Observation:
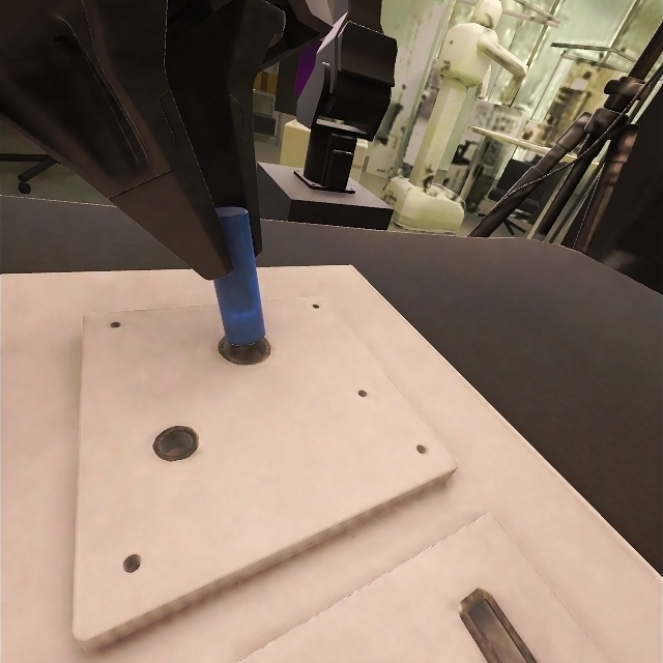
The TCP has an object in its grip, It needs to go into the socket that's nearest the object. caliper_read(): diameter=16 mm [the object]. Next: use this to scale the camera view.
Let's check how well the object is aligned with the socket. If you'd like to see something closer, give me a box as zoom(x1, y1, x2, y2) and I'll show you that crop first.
zoom(90, 180, 320, 410)
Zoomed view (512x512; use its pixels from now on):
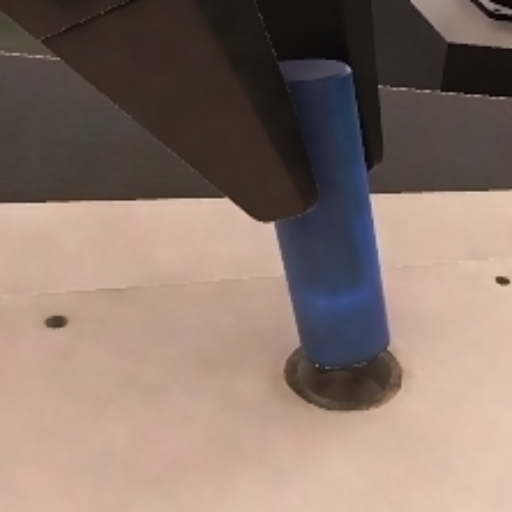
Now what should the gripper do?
Tilt the object's upper end 14° to the right and 7° toward the viewer, pivoting on its bottom. Then guide it straight in.
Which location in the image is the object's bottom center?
(347, 345)
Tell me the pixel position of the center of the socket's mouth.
(345, 370)
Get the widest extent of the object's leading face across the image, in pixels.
90
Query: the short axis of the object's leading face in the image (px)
45
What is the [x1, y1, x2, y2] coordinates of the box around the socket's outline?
[298, 342, 391, 402]
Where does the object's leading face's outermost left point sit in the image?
(302, 350)
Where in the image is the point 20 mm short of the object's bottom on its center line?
(328, 246)
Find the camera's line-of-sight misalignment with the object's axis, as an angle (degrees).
59
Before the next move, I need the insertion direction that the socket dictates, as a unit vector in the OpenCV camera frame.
[-0.23, 0.78, 0.59]
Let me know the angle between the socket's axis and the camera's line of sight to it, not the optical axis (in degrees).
49
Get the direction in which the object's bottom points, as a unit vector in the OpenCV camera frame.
[0.02, 0.85, 0.53]
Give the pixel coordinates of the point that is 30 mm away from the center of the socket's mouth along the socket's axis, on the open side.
(359, 234)
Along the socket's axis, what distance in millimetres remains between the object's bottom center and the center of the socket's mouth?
6.0 mm
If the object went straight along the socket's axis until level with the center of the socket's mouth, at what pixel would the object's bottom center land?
(344, 370)
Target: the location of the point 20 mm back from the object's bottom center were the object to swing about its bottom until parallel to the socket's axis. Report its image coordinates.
(356, 254)
